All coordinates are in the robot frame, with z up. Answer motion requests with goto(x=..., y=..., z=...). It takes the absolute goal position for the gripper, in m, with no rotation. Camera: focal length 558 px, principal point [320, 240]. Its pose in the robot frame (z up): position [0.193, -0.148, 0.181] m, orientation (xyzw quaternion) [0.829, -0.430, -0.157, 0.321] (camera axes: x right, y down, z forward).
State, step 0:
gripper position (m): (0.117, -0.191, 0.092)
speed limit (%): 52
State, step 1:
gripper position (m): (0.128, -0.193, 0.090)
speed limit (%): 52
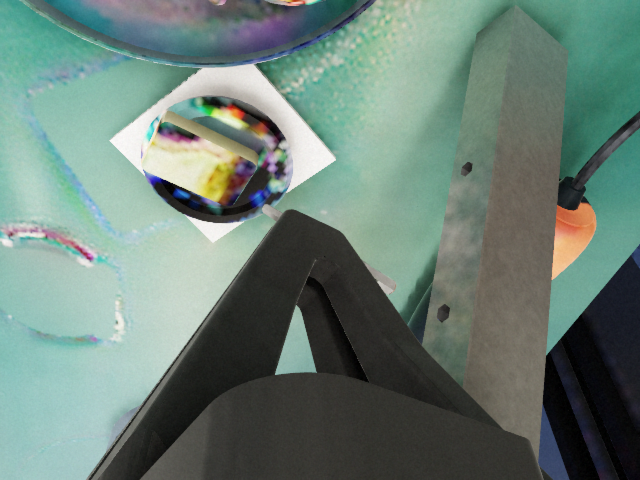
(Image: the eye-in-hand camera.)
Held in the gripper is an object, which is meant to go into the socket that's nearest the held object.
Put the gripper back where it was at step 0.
goto(x=0.117, y=-0.191, z=0.092)
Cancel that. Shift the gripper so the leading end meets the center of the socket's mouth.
goto(x=0.127, y=-0.210, z=0.088)
